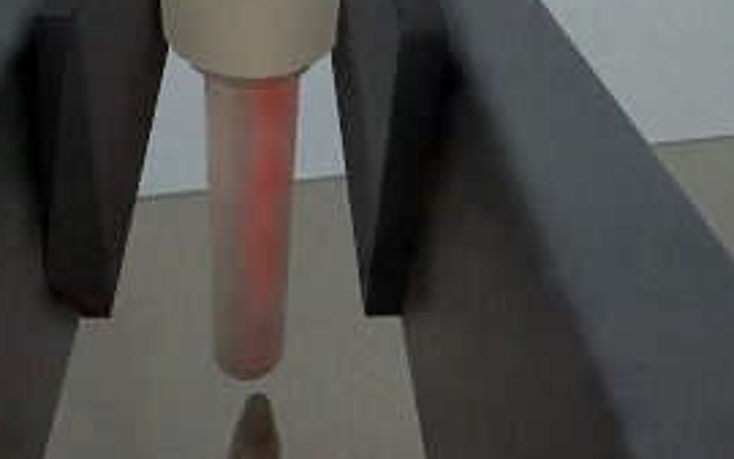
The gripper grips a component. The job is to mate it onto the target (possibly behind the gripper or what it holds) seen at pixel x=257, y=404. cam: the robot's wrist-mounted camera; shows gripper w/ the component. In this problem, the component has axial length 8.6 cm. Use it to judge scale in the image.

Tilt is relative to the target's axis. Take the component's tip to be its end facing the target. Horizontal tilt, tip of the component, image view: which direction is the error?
Right
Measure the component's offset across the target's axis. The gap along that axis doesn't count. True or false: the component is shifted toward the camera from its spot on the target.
False
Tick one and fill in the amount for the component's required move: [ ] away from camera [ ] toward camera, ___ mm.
Toward camera, 9.1 mm
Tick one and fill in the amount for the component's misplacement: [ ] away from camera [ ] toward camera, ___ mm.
Away from camera, 9.1 mm
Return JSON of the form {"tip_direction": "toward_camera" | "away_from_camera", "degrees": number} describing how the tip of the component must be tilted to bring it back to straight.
{"tip_direction": "toward_camera", "degrees": 3.4}
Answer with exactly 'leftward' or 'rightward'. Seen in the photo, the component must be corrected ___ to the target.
rightward
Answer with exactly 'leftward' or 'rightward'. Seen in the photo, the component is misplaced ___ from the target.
leftward
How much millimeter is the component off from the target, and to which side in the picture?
2.1 mm to the left
